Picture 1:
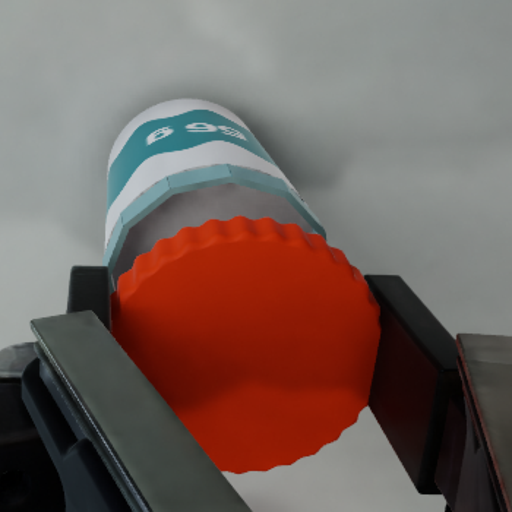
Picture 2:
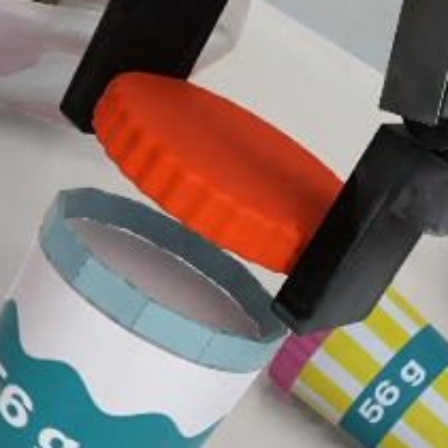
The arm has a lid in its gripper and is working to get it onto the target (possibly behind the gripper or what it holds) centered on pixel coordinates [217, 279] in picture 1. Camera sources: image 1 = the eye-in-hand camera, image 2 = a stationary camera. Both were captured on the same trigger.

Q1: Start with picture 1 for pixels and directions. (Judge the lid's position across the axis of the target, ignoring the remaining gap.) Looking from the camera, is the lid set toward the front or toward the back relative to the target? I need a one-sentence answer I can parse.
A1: It is set toward the back.
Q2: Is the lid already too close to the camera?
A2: No
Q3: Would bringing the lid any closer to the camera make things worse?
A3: No
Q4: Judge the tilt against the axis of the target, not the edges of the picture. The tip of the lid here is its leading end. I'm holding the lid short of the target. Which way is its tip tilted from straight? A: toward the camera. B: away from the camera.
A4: B
